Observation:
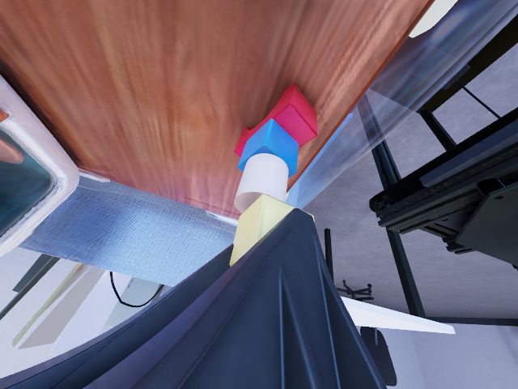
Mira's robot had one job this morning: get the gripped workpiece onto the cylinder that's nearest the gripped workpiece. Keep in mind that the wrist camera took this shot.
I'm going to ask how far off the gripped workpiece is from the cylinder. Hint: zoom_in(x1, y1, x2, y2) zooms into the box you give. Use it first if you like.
zoom_in(190, 130, 360, 300)
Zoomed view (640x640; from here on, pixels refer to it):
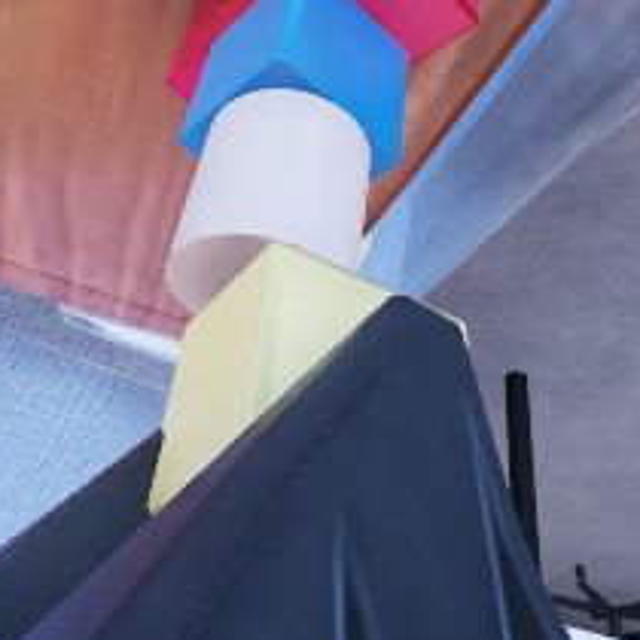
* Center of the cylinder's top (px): (257, 293)
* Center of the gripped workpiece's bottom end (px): (317, 323)
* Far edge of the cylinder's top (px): (252, 340)
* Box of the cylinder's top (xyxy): [163, 233, 354, 342]
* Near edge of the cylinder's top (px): (264, 235)
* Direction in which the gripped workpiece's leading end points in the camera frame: [0.13, -0.79, 0.60]
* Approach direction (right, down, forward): [0.18, -0.78, 0.59]
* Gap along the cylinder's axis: 3.4 mm
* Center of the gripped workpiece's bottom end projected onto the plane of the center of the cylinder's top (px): (320, 304)
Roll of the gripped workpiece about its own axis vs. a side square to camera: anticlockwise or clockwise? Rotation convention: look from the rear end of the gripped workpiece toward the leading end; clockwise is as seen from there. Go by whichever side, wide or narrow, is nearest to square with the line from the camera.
Clockwise
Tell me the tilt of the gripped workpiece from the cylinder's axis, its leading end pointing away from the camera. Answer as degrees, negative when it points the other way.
0
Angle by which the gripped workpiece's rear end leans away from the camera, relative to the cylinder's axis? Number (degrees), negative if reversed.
0
